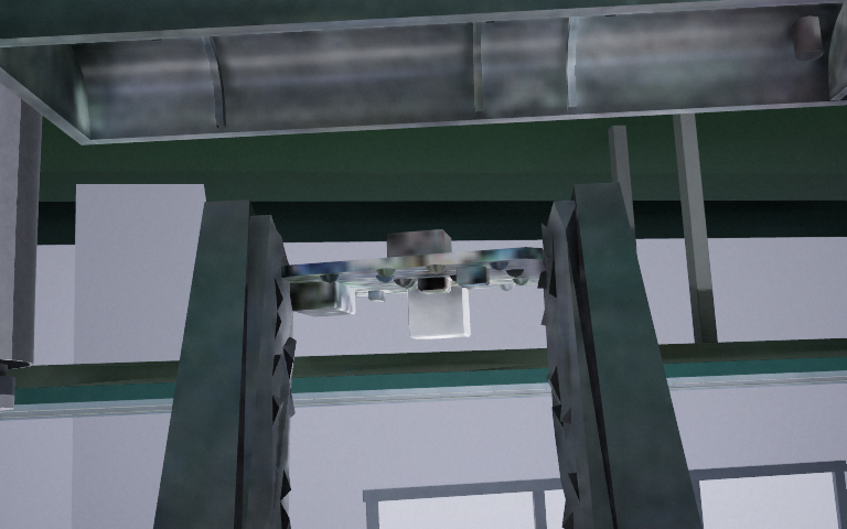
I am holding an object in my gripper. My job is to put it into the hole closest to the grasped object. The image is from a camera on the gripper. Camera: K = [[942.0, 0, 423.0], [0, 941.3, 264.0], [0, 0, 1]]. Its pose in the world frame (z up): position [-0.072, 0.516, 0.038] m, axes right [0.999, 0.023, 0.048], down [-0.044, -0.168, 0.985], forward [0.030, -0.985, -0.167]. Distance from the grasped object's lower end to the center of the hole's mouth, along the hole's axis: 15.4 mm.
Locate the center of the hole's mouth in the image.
(461, 78)

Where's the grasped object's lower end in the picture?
(419, 236)

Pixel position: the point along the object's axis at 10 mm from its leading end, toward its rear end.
(423, 329)

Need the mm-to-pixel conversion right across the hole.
9.6

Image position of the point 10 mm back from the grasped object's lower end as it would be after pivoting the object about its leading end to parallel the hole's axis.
(423, 329)

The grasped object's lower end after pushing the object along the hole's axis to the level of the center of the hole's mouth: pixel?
(412, 97)

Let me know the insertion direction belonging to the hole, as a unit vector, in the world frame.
[0.00, 0.00, -1.00]

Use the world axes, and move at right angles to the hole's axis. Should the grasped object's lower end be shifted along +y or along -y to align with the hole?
+y

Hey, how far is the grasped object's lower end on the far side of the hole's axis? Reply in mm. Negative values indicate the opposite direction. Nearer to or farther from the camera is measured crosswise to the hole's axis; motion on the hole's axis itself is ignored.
+5

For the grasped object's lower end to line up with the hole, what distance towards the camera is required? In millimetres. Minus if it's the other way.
+5

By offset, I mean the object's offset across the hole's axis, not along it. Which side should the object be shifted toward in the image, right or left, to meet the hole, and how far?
Right, 5 mm

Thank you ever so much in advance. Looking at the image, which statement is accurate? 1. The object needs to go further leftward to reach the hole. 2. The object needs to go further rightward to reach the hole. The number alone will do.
2

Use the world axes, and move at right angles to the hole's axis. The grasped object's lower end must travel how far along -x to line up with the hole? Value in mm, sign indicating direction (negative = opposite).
-5

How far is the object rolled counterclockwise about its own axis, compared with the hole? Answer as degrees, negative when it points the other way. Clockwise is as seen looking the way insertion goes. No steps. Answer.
+9.6

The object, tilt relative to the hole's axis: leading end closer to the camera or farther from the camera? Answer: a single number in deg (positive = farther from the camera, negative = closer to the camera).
-1.2

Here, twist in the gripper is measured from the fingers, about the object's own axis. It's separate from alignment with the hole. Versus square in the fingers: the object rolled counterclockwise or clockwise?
counterclockwise

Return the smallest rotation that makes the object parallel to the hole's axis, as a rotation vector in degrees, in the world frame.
[-1, 0, 0]

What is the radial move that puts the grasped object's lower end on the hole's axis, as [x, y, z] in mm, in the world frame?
[5.0, 5.3, 0.0]

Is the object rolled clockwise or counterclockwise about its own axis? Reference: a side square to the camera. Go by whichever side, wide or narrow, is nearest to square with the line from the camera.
counterclockwise

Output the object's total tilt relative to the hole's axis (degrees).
1.3°
